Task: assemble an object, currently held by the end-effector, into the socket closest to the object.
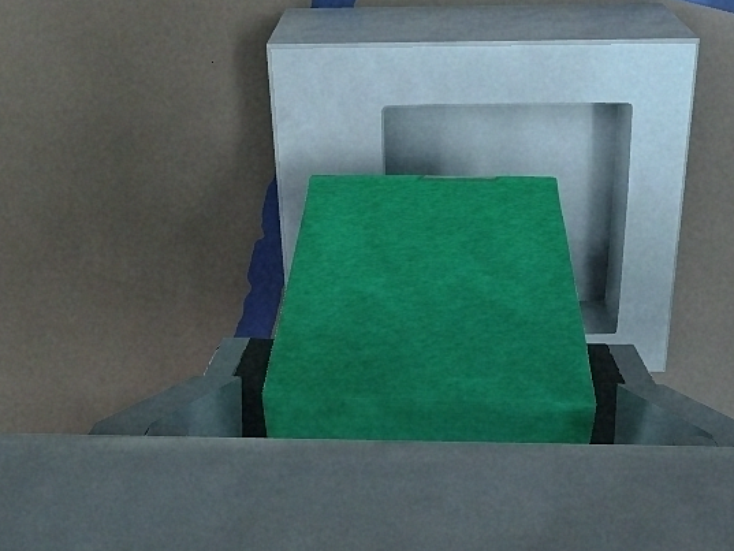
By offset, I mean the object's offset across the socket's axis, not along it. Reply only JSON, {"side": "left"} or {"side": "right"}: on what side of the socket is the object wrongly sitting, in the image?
{"side": "left"}
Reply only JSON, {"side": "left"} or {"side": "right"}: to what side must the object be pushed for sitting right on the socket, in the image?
{"side": "right"}
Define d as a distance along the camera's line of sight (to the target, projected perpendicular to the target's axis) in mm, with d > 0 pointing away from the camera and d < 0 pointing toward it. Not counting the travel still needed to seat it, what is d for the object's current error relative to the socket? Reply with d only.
2.4
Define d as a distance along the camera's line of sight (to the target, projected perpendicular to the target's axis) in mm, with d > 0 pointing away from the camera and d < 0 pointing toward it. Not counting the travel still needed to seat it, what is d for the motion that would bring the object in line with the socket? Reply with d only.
-2.4
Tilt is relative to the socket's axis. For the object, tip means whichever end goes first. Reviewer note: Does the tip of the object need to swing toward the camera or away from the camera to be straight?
The tip needs to swing 11° away from the camera.
